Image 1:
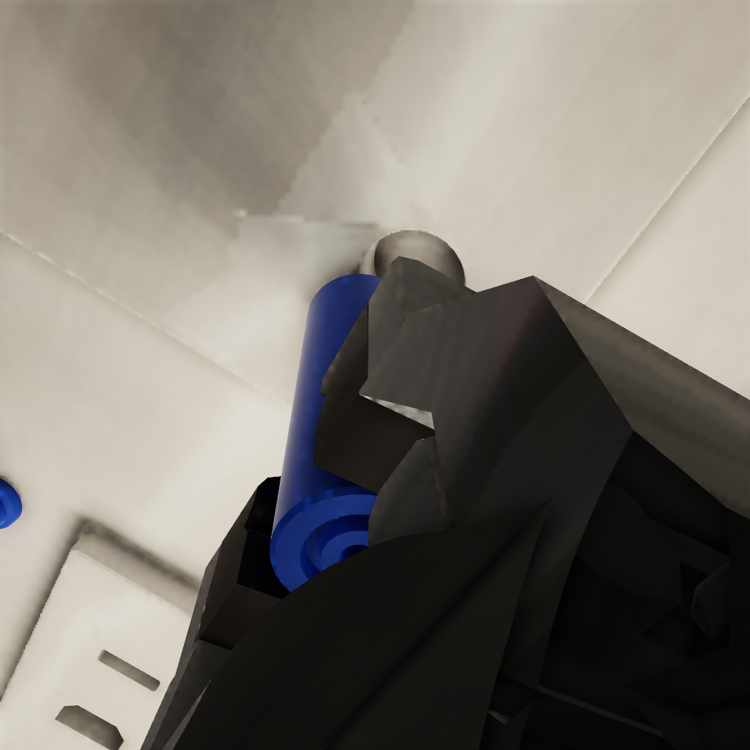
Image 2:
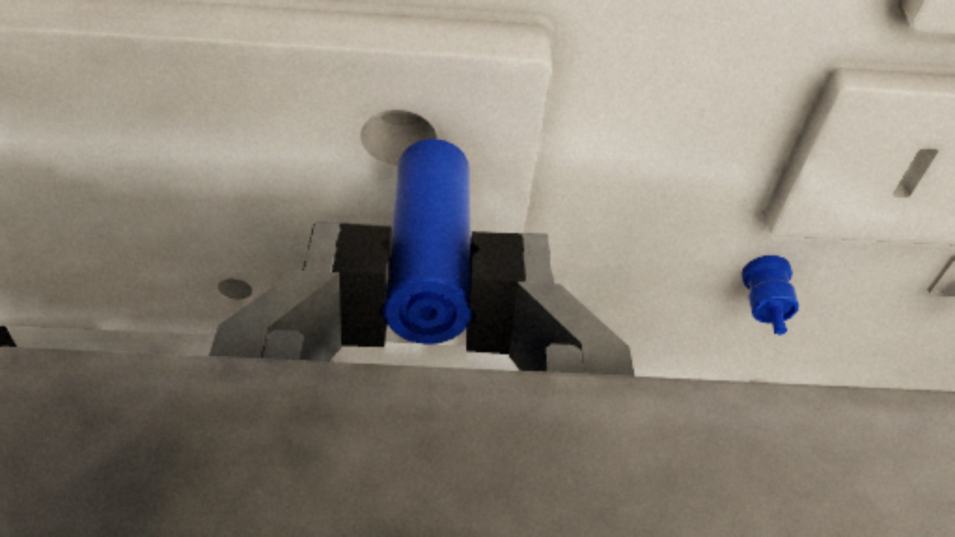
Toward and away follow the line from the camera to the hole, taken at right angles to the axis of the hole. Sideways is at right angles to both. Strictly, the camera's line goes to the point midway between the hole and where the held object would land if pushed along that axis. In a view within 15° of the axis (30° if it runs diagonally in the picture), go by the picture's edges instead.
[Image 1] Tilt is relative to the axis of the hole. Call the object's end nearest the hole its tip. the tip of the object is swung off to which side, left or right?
left
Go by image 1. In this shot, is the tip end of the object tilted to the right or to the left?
It's tilted to the left.
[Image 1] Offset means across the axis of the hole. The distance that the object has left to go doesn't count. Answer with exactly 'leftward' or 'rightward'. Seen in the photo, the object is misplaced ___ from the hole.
leftward
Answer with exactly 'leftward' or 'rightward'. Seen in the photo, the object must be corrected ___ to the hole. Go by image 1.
rightward
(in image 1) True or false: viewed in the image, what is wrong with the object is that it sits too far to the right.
False
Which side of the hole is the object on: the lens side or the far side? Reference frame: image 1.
the far side
